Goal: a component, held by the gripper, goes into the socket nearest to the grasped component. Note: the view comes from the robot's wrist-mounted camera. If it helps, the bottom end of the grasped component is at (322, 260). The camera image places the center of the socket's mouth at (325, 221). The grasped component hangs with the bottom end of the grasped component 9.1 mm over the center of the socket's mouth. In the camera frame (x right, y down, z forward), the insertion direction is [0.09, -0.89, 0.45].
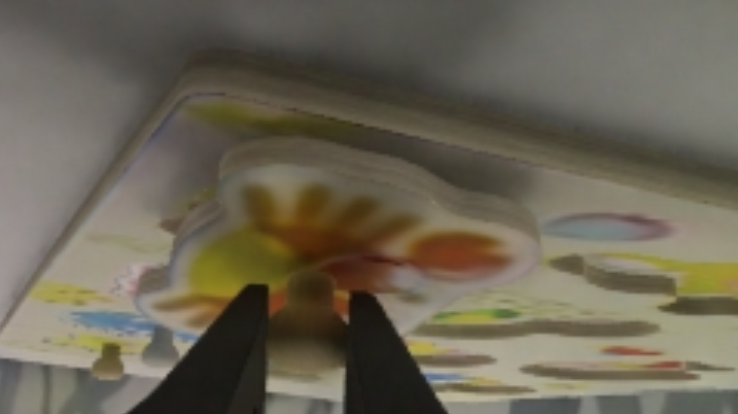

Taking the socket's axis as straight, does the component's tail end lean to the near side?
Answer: Yes

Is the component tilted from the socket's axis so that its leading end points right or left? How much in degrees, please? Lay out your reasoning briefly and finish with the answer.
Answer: Leading end at (322, 260)
10 mm back along its center line: (317, 330)
If it were straight, that would be at (316, 334)
The difference has a component of 0.5 px right
At about 7.41 px/mm, that's 0.5 / 7.41 = 0.1 mm
Its tail end leans asin(0.1 / 10) = 1° that way, so its leading end points left
=> Left, 1°

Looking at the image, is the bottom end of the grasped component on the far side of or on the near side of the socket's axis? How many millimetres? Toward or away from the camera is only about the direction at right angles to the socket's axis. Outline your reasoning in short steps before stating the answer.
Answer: Leading end at (322, 260), socket at (325, 221)
Gap along the axis ≈ 9.1 mm
Pushed straight in, it lands at (326, 198)
Its miss has a component of 23.5 px to the near side
Scale that way ≈ 1.73 px/mm
Offset = 23.5 / 1.73 = 13.6 mm
=> Near side, 13.6 mm

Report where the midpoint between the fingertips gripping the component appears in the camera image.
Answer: (308, 326)

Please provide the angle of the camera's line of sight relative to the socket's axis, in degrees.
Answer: 76°

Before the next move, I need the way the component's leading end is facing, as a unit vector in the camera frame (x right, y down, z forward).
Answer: [0.09, -0.76, 0.64]
